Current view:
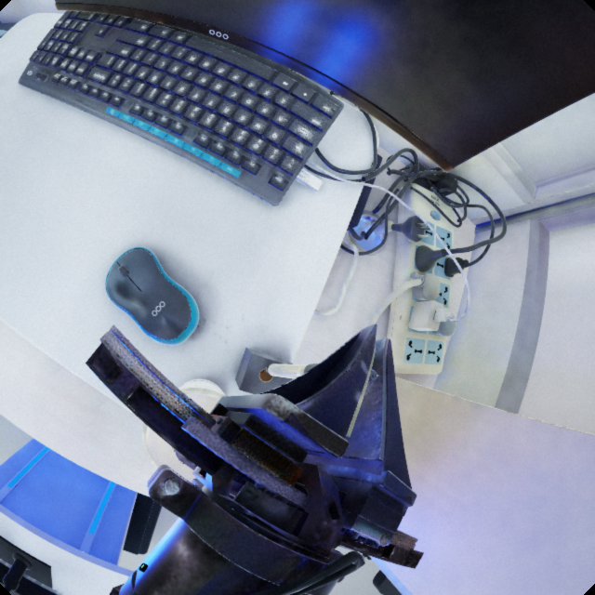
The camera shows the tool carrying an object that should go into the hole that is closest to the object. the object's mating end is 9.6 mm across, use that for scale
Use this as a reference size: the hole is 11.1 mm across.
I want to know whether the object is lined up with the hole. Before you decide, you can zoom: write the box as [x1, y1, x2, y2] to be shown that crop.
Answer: [220, 330, 320, 430]
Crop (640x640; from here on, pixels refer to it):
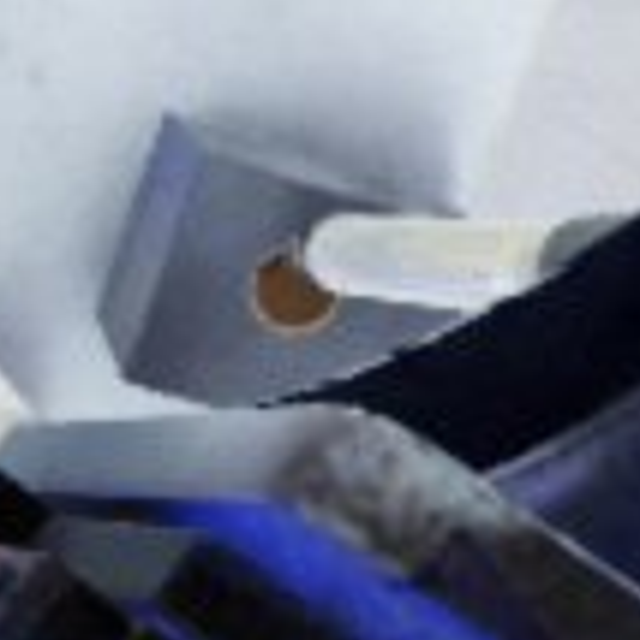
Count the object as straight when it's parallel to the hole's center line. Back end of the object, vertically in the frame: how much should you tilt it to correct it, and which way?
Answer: 10°, down
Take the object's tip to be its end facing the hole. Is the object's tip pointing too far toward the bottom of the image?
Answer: Yes
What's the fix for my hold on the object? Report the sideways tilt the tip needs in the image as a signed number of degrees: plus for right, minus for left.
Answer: 7°
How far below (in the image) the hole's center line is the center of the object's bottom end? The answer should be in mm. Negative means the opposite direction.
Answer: -5.5
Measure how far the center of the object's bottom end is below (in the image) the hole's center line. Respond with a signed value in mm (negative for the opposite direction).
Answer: -5.5
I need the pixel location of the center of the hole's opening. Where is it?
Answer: [294, 289]
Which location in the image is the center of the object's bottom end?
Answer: [314, 251]
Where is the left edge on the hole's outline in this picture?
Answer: [252, 291]
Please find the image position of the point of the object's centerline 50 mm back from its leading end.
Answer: [467, 264]
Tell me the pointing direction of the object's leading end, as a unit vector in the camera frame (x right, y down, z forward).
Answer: [-0.41, 0.21, 0.89]
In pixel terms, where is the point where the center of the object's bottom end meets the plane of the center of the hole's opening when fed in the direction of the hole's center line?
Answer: [311, 248]
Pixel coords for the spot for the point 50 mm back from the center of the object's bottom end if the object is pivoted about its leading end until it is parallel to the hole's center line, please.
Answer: [417, 348]
